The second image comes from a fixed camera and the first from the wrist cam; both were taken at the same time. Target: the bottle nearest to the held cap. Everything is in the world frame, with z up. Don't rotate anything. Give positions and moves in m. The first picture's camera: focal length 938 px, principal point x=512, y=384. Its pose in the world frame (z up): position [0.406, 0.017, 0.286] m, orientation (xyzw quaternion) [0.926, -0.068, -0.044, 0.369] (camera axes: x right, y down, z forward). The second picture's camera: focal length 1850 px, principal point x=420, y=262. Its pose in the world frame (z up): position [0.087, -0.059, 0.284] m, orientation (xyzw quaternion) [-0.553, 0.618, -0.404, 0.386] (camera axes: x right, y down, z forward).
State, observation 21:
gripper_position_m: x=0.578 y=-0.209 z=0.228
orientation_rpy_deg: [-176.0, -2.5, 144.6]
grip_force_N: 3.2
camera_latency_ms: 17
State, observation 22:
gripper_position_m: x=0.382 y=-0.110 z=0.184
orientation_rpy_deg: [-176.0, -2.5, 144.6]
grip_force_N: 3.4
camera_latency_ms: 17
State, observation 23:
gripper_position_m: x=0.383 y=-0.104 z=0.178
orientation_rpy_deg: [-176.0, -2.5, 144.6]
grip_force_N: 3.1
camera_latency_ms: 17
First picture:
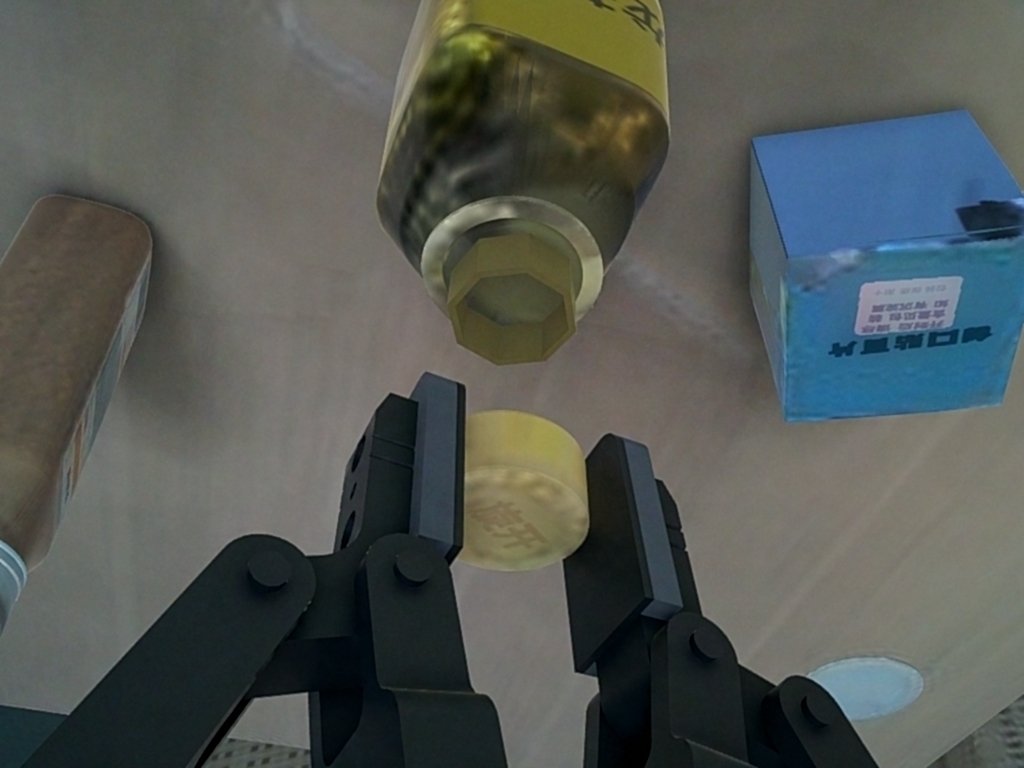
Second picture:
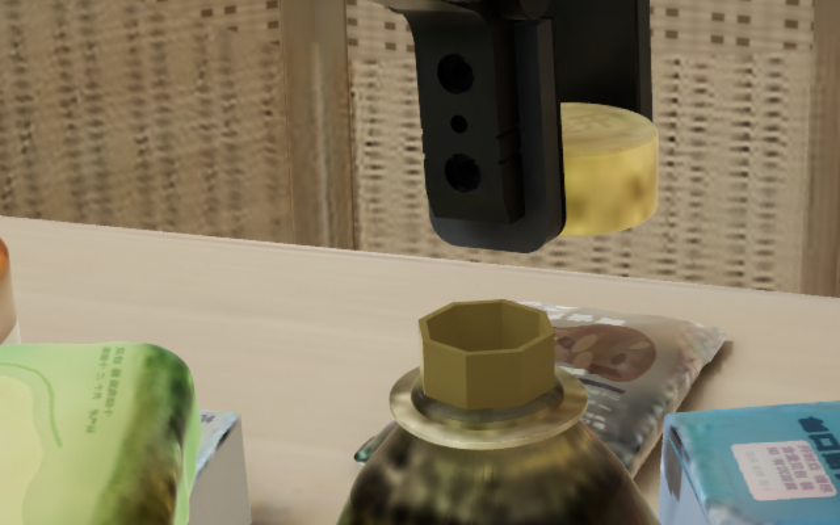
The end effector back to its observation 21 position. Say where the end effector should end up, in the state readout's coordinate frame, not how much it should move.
x=0.578 y=-0.209 z=0.228
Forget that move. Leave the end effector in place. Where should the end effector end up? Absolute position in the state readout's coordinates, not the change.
x=0.383 y=-0.104 z=0.178
